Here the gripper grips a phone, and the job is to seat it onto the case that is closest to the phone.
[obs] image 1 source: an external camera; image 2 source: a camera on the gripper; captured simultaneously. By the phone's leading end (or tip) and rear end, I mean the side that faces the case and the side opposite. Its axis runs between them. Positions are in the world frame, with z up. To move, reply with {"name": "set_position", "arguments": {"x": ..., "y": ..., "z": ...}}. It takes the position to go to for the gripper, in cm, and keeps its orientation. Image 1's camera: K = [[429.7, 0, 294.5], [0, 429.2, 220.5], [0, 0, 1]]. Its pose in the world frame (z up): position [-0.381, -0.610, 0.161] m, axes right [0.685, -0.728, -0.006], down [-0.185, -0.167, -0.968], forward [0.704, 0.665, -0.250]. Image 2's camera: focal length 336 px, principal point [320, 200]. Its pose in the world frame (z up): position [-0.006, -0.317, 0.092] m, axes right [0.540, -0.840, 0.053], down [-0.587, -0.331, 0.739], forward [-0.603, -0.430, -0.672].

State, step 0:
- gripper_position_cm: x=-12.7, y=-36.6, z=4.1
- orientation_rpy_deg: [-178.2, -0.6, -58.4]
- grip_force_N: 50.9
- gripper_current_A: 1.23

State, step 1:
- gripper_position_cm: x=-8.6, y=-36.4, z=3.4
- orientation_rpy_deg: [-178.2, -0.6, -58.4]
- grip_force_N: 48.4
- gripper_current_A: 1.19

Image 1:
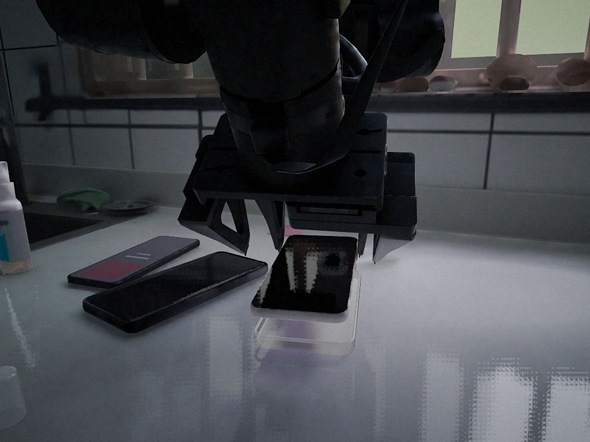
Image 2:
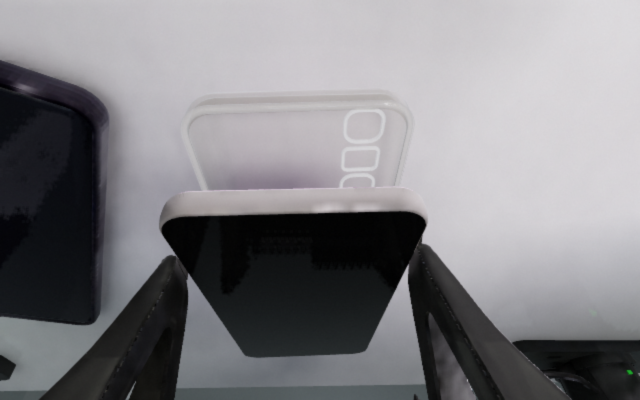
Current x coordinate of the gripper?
-8.6 cm
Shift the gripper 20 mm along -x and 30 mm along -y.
{"name": "set_position", "arguments": {"x": -10.6, "y": -39.4, "z": 3.4}}
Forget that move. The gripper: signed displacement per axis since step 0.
x=4.1, y=0.2, z=-0.7
